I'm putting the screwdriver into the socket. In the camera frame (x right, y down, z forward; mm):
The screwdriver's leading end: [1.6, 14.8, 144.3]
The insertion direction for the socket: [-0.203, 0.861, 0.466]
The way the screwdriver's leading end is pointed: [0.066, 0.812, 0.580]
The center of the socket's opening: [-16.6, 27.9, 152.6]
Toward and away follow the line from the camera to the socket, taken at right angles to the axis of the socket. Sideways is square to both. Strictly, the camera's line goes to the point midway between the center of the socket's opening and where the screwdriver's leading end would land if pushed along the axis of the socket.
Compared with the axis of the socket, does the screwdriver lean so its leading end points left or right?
right
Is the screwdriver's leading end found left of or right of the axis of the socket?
right
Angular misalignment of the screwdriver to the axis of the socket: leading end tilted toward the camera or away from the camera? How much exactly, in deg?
9° away
